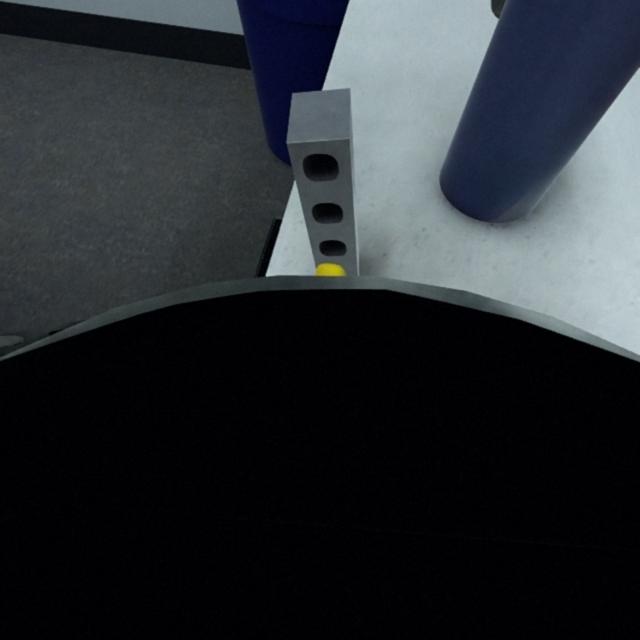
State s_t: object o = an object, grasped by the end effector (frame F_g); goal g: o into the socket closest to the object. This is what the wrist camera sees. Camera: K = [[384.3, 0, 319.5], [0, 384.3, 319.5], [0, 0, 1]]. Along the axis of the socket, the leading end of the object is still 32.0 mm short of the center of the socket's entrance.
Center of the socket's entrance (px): [327, 214]
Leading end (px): [331, 268]
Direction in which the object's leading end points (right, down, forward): [0.10, -0.92, 0.38]
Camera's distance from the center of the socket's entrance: 18.9 cm
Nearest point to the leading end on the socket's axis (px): [324, 270]
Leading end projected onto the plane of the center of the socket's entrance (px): [333, 211]

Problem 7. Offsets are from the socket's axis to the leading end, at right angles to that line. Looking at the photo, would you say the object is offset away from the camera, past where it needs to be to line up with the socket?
No

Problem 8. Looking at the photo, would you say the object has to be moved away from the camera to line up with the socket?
Yes

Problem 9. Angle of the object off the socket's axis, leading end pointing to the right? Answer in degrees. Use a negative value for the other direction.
+3
